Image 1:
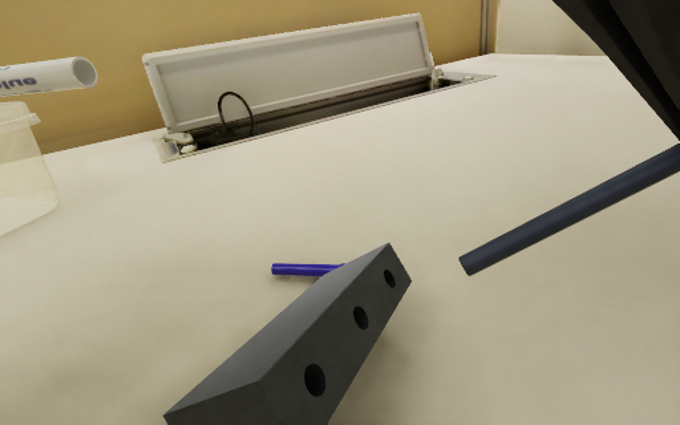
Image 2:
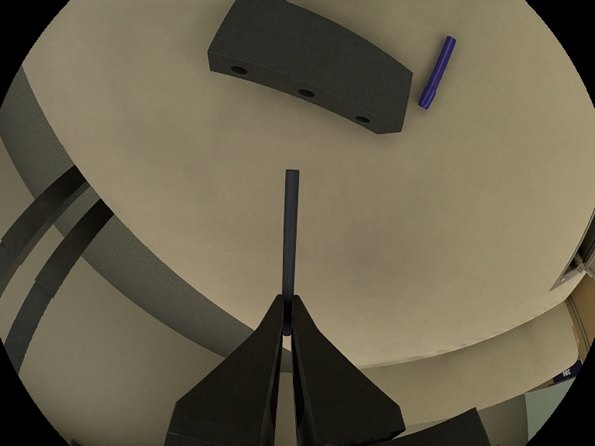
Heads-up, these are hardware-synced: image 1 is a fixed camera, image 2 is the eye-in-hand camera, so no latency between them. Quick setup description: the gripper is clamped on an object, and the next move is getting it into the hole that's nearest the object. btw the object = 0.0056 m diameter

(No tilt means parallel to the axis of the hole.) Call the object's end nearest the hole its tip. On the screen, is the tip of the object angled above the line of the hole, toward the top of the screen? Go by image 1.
No
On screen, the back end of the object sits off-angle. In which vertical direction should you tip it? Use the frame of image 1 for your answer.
Down
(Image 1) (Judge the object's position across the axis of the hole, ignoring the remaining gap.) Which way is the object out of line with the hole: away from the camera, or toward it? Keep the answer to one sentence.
It is out of line away from the camera.
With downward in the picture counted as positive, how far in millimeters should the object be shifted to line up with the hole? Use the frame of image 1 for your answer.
+2.1 mm
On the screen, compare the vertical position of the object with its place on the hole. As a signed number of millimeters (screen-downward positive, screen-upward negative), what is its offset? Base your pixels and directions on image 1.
-2.1 mm
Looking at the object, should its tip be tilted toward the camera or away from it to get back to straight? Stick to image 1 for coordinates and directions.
away
